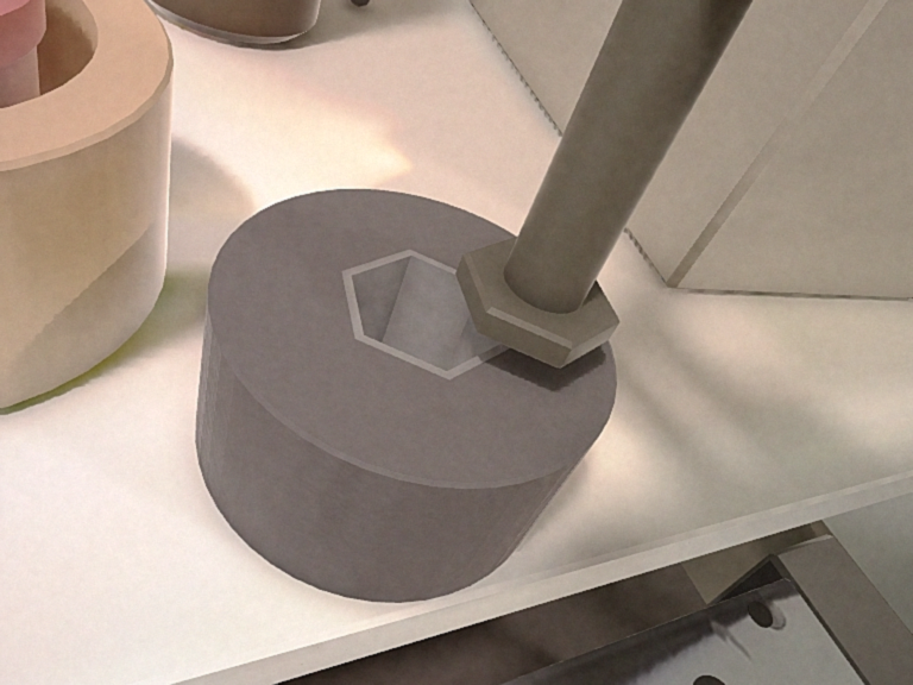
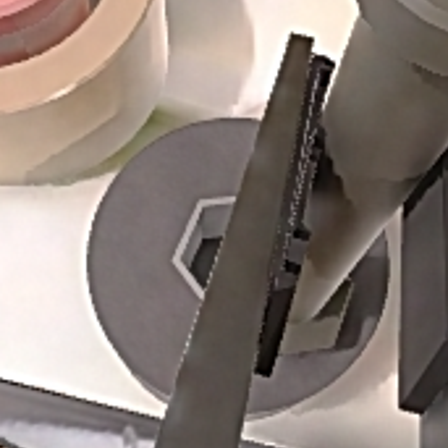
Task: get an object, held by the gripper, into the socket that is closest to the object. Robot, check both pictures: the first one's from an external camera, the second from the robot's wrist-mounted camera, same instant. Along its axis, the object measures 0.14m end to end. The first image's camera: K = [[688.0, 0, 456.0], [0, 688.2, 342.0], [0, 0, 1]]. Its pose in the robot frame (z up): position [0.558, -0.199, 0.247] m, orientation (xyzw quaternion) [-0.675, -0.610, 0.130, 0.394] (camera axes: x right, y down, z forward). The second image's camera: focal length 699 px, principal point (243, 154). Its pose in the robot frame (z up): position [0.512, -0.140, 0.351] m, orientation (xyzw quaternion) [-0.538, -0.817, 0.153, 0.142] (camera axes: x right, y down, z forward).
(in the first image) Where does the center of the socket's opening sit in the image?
(427, 308)
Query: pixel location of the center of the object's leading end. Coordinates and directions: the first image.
(530, 310)
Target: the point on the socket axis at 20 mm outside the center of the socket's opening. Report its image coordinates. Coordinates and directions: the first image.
(456, 234)
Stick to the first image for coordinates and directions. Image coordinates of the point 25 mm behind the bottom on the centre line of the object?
(582, 209)
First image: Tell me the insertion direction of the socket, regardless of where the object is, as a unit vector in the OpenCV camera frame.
[-0.30, 0.69, 0.66]
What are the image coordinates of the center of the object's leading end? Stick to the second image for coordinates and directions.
(288, 297)
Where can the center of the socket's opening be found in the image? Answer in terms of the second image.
(240, 252)
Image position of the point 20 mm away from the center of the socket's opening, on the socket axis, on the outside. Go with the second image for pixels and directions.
(245, 231)
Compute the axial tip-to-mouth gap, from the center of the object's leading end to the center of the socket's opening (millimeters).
10.1
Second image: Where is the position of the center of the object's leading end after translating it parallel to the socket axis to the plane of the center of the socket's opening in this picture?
(284, 305)
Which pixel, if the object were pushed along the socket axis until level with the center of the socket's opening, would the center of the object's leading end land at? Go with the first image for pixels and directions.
(512, 344)
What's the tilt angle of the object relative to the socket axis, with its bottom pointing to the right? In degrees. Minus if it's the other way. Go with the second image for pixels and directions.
-1
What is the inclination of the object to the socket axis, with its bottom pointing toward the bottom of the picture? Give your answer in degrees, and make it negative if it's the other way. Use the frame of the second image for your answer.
+1
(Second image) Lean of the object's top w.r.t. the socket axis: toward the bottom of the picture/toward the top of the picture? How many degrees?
1° up
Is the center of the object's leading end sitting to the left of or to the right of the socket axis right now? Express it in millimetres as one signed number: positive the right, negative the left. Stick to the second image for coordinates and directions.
+12.5
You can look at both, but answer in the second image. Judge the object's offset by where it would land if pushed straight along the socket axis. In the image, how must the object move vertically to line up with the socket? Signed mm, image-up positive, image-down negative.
+15.2 mm
